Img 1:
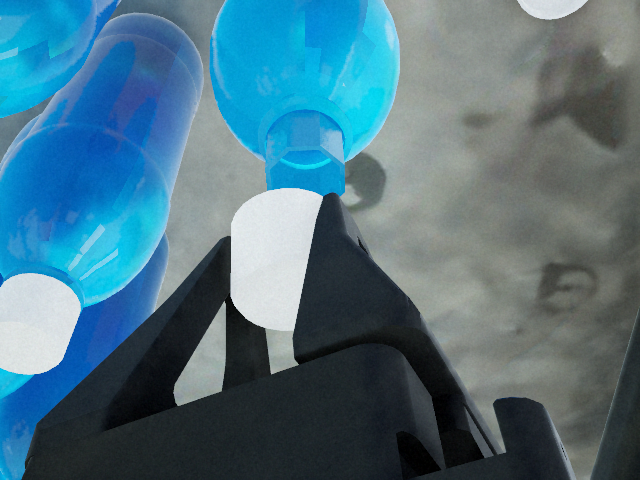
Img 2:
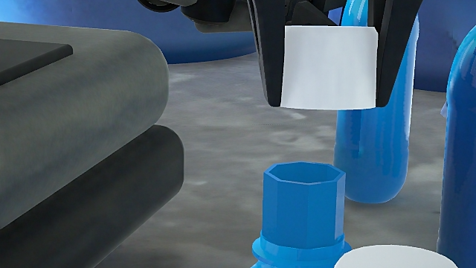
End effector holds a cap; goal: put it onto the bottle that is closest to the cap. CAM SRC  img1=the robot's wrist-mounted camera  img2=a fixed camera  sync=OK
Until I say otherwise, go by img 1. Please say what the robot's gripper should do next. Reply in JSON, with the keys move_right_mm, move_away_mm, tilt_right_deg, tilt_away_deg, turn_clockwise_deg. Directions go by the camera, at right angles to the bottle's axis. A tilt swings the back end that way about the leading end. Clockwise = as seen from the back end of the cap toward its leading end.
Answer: {"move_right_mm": 5.2, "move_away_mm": -2.2, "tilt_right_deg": -4, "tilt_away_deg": -8, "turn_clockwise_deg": 0}

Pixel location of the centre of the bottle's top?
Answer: (305,180)

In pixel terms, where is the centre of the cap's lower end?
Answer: (286,229)

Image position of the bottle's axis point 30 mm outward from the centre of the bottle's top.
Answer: (305,242)

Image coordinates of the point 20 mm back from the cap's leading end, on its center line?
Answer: (291,285)

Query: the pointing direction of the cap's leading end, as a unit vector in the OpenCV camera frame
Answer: [-0.09, -0.72, 0.69]

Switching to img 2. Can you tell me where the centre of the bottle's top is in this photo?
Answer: (304,172)

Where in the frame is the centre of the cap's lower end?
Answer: (325,105)

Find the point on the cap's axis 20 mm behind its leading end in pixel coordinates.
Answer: (326,39)

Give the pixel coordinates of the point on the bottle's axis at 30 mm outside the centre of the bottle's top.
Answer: (308,77)

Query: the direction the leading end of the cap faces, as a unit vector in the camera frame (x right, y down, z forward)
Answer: [-0.01, 0.99, 0.11]

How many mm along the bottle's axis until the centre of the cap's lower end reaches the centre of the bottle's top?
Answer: 21.5 mm

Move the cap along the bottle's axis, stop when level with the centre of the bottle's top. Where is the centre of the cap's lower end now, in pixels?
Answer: (322,172)

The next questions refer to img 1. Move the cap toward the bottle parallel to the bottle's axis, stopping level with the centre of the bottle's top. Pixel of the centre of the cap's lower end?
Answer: (288,186)
